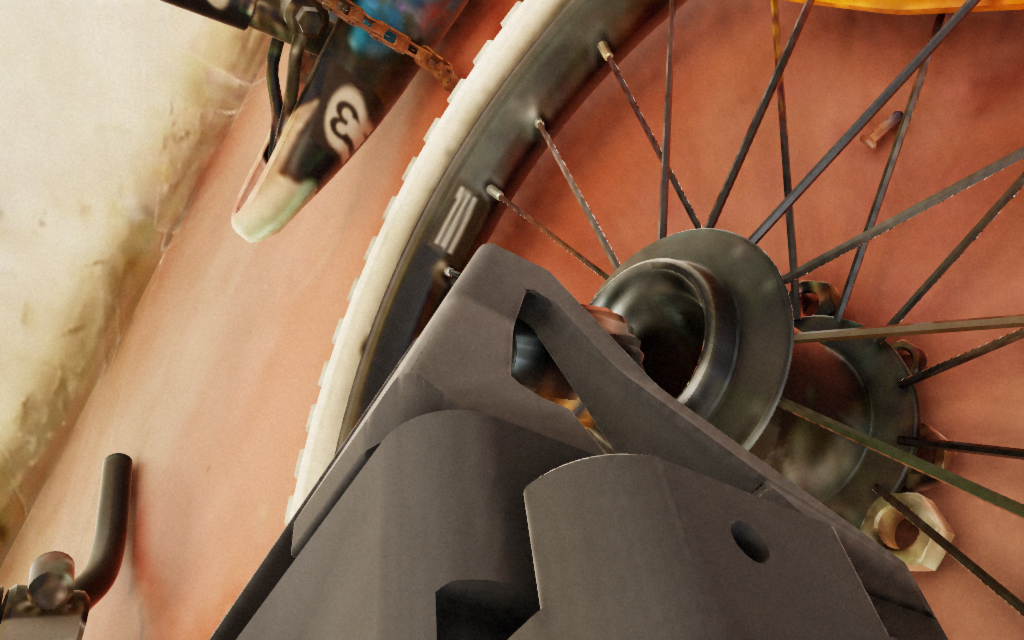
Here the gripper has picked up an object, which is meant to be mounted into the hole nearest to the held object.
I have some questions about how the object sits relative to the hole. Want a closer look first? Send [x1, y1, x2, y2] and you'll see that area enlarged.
[460, 200, 810, 550]
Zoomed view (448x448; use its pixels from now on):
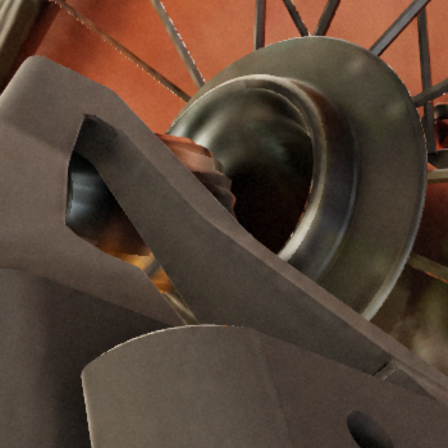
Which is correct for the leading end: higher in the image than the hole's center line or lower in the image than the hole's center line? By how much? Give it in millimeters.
Lower, 6.8 mm
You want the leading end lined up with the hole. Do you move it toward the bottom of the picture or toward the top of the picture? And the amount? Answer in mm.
Up, 6.8 mm
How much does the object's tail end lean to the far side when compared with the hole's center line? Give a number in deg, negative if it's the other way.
-7
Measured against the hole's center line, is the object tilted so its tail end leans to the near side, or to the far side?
Near side
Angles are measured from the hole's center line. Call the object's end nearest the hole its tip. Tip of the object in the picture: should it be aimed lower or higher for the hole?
lower
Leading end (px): (182, 216)
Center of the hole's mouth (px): (220, 185)
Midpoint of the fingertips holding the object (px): (23, 139)
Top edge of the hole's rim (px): (268, 86)
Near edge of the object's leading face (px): (236, 241)
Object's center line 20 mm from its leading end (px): (86, 204)
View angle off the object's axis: 43°
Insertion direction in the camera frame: [0.75, 0.35, 0.56]
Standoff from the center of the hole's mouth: 4.1 mm
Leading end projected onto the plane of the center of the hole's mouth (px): (200, 224)
